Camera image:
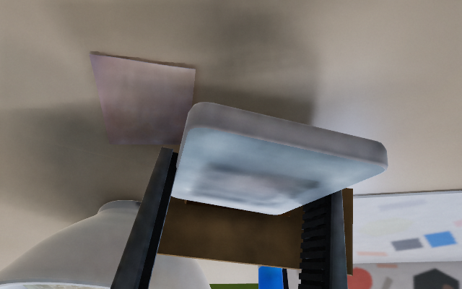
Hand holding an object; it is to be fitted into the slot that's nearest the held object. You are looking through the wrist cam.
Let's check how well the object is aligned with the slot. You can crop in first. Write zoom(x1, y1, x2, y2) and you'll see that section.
zoom(160, 69, 380, 289)
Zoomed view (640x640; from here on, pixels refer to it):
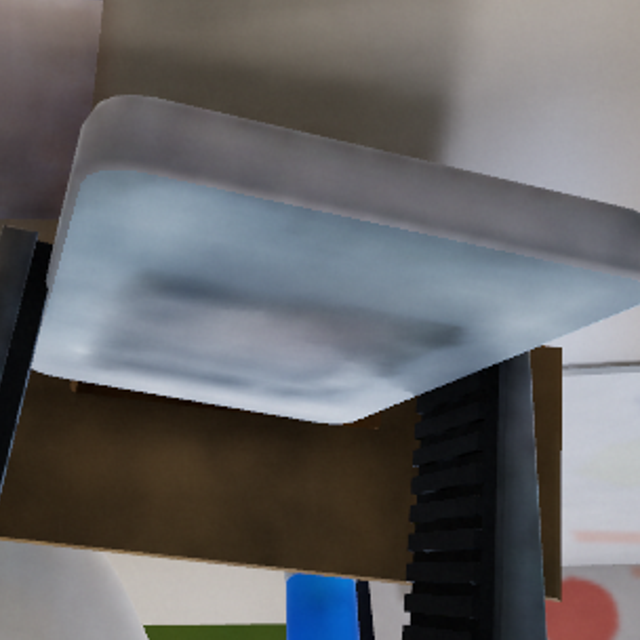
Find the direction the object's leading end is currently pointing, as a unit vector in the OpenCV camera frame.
[-0.24, 0.36, 0.90]
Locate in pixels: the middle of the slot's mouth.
(229, 387)
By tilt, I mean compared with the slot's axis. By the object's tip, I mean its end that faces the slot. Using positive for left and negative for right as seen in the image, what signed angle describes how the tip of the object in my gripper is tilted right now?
7°
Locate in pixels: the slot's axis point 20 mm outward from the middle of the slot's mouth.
(244, 379)
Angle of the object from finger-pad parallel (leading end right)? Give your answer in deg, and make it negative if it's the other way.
-1
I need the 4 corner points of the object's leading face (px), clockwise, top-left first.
(44, 332), (335, 385), (332, 425), (35, 374)
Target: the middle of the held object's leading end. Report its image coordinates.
(191, 379)
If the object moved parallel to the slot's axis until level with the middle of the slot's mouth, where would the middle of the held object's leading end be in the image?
(186, 383)
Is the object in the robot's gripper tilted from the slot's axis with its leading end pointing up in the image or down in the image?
Down
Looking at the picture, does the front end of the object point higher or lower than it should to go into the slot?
lower
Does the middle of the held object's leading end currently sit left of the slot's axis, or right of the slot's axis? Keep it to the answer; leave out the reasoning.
Left
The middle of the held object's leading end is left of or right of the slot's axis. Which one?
Left
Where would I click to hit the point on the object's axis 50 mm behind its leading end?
(270, 308)
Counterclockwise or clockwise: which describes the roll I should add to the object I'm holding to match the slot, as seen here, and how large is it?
Counterclockwise, 2°.
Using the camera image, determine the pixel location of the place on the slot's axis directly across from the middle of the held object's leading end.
(235, 384)
